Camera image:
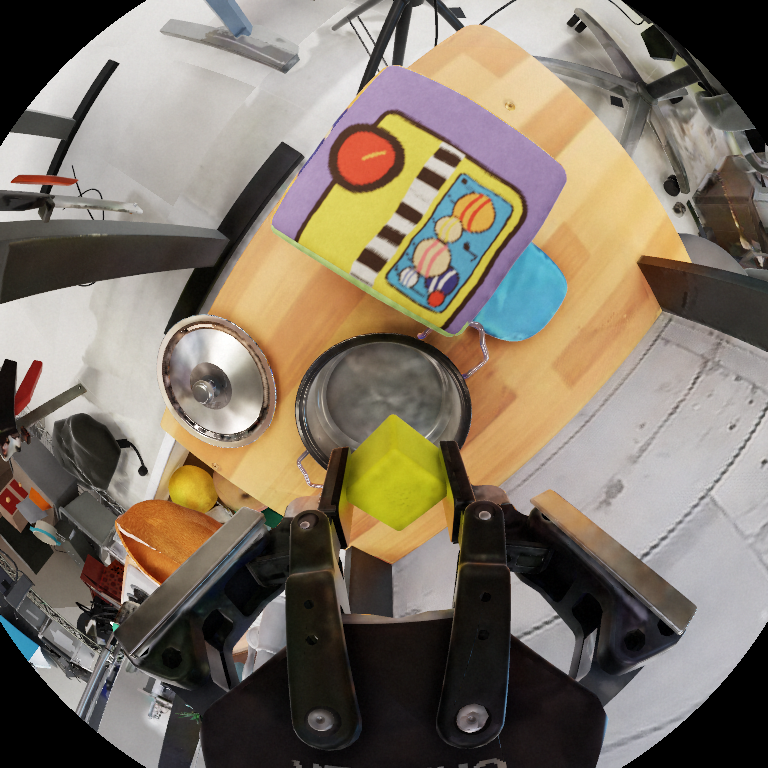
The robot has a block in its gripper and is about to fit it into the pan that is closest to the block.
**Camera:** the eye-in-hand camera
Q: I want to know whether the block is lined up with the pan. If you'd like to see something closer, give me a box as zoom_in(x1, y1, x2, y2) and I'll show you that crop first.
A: zoom_in(190, 220, 500, 530)
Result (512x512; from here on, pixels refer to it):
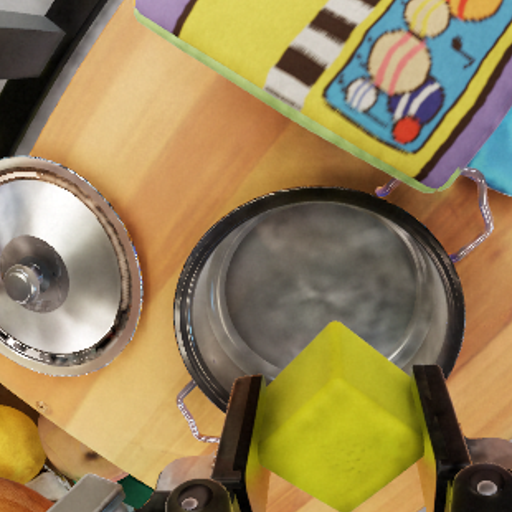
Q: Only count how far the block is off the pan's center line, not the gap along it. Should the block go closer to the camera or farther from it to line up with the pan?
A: Farther
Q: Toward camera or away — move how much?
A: 6.5 mm away from the camera.
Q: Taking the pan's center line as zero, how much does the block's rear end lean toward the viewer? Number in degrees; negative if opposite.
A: 1
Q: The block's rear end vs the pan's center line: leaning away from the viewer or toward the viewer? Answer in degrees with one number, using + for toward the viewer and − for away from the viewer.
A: 1
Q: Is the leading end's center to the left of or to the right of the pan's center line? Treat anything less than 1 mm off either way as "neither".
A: right
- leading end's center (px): (339, 384)
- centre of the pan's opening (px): (318, 333)
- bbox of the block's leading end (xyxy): [262, 315, 416, 443]
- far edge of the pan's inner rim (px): (320, 442)
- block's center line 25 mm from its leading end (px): (341, 445)
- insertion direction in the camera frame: [0.01, -0.38, 0.93]
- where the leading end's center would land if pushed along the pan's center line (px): (336, 315)
